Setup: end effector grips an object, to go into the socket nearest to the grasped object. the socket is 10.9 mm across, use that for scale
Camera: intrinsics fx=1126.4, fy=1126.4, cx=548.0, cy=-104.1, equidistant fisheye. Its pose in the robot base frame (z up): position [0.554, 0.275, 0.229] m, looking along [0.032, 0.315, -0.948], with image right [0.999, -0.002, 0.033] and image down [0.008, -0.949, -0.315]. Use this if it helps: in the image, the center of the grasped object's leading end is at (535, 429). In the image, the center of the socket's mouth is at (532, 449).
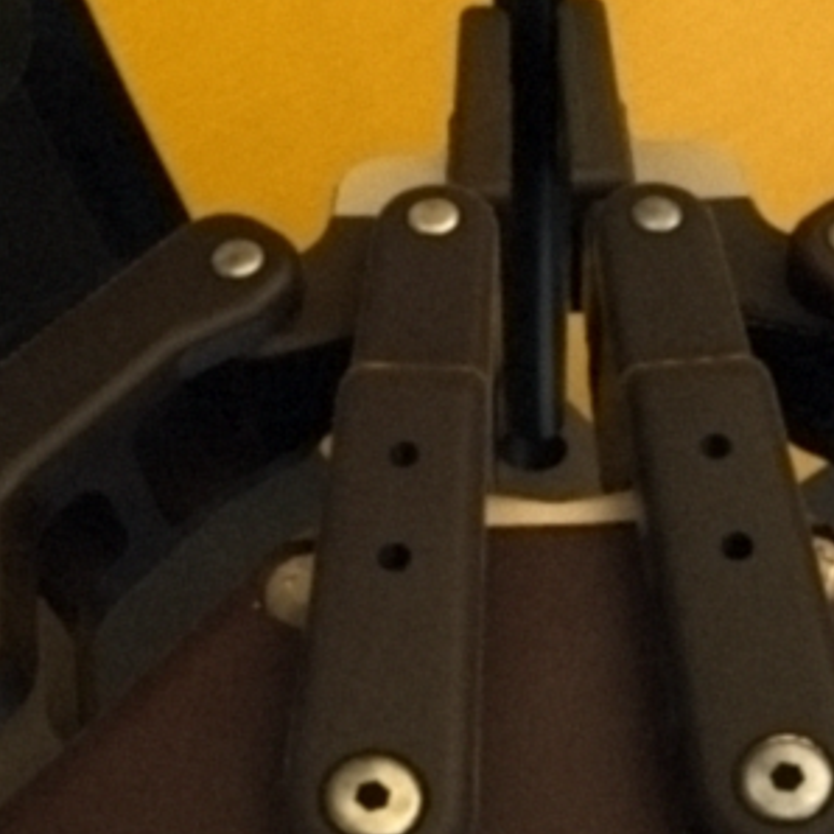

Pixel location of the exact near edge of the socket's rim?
(532, 472)
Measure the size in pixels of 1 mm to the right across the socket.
6.6
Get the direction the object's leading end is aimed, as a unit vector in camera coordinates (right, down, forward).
[0.00, 0.97, 0.23]
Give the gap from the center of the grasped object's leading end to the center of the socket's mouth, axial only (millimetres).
1.4
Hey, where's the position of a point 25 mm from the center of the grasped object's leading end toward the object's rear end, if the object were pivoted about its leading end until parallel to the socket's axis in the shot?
(534, 298)
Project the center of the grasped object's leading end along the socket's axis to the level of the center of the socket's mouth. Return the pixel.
(535, 435)
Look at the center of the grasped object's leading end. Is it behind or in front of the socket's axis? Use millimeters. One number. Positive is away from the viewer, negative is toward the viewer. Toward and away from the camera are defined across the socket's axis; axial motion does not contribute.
+3.2
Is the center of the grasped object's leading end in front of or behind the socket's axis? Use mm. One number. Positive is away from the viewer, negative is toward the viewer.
+3.2
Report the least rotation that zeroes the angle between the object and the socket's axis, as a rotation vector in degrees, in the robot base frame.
[0, 0, 0]
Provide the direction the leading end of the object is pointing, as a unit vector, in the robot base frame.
[0.02, -0.85, -0.53]
